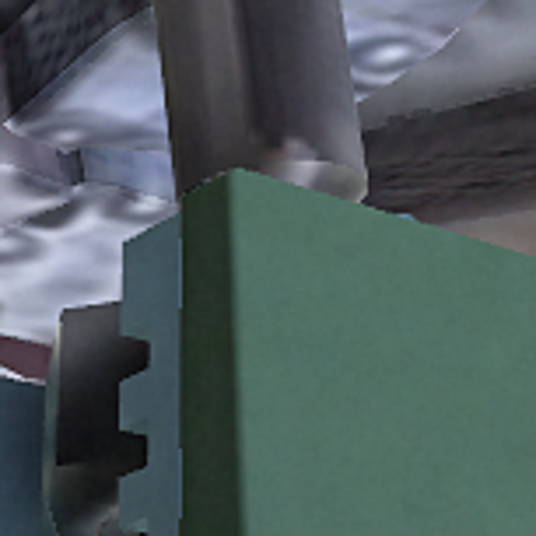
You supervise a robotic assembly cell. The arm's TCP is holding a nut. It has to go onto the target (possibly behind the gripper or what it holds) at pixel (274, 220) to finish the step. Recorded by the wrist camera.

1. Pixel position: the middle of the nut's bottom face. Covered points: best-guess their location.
(238, 356)
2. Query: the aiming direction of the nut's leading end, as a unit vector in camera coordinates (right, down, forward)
[0.00, -0.91, 0.42]
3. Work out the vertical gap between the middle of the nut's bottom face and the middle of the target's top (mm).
7 mm
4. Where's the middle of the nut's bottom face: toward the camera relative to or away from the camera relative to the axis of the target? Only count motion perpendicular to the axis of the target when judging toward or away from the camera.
Toward
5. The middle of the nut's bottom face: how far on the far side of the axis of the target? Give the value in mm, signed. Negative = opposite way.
-2
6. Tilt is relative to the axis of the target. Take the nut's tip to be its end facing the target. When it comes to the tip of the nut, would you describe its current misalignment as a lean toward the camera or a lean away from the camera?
Away
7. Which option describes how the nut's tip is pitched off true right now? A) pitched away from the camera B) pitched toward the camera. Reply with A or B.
A
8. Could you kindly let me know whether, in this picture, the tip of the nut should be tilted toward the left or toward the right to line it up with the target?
The tip should be tilted toward the left.
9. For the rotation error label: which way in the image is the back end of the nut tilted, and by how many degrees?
Left, 7°
